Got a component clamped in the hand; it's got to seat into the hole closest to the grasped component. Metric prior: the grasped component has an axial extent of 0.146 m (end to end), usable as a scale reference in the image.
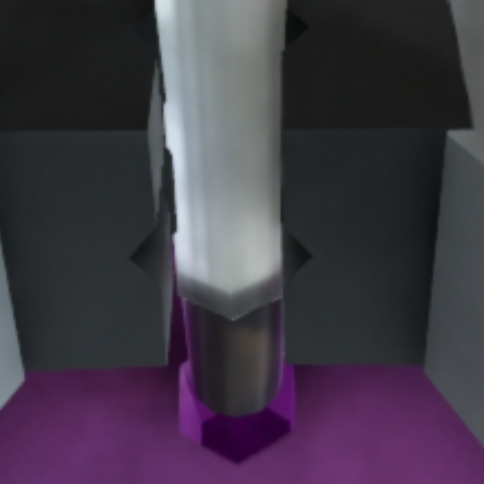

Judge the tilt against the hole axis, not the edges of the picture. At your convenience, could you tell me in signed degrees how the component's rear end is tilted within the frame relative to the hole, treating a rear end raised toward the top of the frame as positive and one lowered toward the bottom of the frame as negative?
+27°
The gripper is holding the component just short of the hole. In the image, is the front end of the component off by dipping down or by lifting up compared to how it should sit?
down
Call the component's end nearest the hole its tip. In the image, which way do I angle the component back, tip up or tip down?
Tip up
